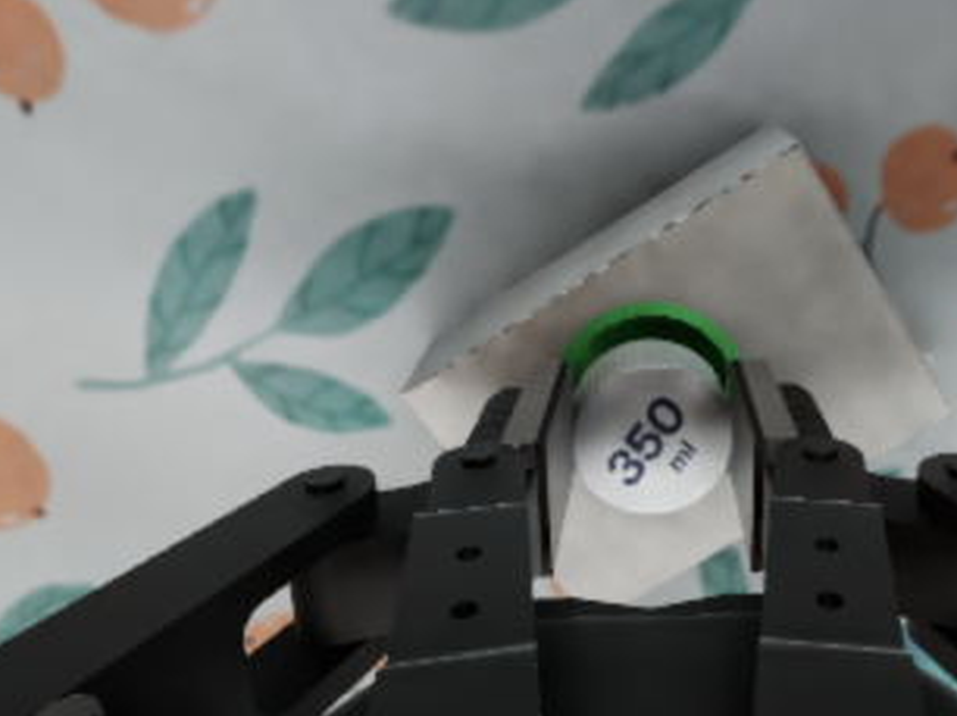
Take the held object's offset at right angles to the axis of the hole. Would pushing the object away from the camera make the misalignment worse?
Yes
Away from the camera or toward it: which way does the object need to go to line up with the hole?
toward
